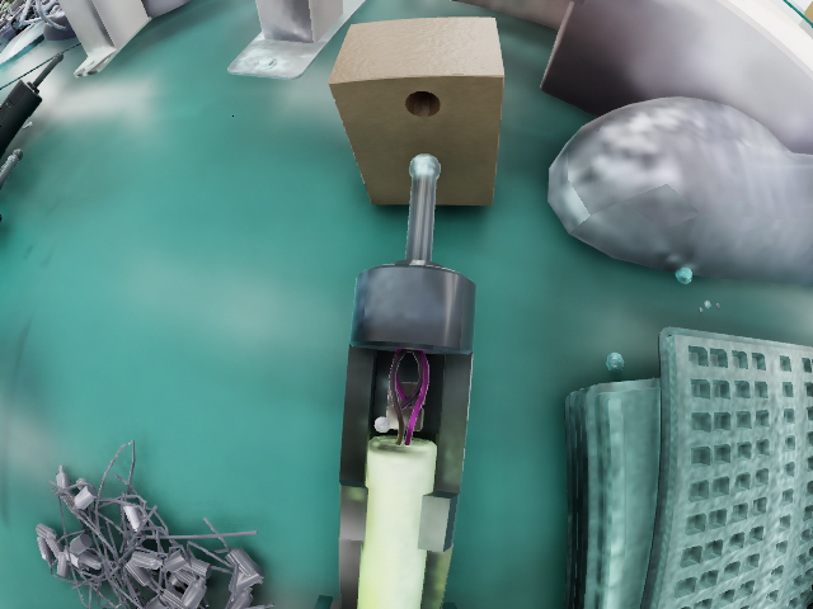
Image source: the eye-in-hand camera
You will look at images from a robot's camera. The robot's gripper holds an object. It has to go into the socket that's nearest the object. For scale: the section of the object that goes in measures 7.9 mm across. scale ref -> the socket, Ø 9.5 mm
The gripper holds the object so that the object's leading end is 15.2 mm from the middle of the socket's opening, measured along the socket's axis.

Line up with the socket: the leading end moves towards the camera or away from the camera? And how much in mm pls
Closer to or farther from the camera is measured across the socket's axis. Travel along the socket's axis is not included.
Towards, 4 mm

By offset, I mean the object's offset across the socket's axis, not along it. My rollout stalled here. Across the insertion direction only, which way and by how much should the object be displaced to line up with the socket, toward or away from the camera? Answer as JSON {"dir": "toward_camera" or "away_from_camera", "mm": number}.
{"dir": "toward_camera", "mm": 4}

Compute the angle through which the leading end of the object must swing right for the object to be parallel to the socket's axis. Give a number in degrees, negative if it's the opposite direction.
1

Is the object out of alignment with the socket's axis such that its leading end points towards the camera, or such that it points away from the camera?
Towards

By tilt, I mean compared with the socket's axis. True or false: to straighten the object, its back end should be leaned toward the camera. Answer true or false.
true
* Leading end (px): (425, 156)
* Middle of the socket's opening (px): (422, 104)
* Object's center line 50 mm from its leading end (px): (410, 360)
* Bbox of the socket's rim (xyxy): [405, 91, 440, 117]
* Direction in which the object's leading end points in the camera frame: [0.08, -0.98, 0.18]
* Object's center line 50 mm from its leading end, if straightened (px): (409, 355)
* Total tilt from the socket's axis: 9 deg
